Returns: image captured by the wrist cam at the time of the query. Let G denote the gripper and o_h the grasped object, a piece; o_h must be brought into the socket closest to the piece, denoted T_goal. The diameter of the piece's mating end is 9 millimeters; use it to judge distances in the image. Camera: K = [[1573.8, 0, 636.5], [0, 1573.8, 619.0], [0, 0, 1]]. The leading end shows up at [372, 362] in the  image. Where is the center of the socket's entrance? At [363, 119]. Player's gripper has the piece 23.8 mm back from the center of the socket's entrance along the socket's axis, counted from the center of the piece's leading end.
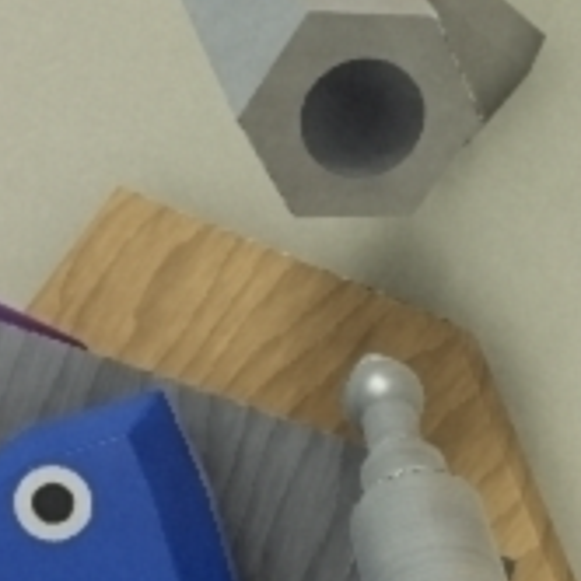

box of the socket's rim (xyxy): [300, 58, 424, 178]
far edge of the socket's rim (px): [388, 171]
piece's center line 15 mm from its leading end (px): [409, 494]
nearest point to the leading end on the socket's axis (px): [450, 273]
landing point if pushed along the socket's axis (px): [296, 201]
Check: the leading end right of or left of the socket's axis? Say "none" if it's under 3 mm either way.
left
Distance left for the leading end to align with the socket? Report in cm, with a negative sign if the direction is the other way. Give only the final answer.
-0.80
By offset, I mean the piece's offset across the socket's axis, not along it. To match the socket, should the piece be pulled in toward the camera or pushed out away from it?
Pulled in
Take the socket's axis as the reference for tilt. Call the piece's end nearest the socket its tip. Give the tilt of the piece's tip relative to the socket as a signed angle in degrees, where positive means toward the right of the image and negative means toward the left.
+6°
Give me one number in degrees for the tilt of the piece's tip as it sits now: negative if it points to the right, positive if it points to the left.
-6°
